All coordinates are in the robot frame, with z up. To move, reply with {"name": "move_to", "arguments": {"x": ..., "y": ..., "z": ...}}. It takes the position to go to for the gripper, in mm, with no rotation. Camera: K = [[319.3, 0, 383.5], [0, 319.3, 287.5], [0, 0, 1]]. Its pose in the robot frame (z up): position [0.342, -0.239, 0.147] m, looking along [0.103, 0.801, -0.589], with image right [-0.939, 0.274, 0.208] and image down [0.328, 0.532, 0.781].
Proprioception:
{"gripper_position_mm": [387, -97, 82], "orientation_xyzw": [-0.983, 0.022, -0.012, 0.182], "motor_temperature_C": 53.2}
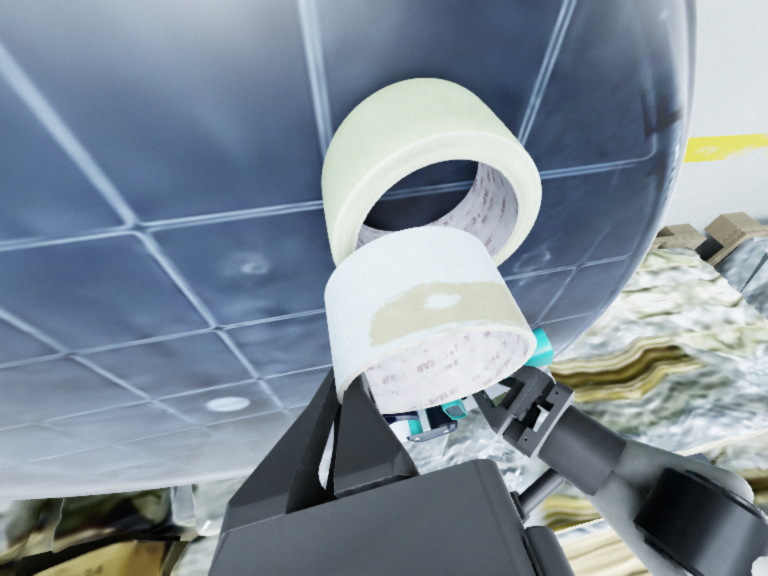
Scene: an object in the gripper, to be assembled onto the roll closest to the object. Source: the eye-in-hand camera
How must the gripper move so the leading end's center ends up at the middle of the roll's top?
{"name": "move_to", "arguments": {"x": 366, "y": -120, "z": 77}}
